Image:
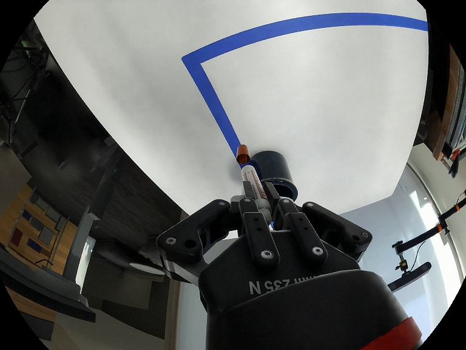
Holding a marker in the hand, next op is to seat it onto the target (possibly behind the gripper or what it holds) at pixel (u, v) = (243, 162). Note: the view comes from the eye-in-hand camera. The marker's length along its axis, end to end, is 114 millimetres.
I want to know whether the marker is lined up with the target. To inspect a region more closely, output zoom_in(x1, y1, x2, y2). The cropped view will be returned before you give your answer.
zoom_in(190, 110, 290, 210)
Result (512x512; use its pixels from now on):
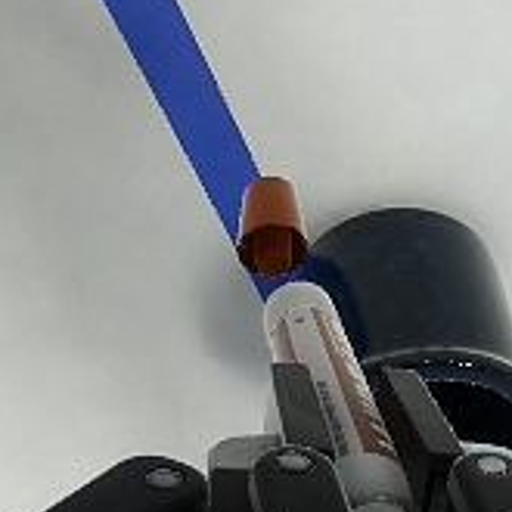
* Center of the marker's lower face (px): (298, 314)
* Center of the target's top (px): (273, 265)
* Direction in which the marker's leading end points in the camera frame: [-0.05, -0.40, 0.92]
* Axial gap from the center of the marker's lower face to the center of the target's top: 11.3 mm
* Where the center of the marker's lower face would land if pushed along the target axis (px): (295, 283)
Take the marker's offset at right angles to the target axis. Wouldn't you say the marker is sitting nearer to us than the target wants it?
No
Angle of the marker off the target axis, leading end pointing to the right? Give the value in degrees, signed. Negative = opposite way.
-6
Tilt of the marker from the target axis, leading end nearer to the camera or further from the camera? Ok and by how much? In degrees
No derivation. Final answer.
23 deg further
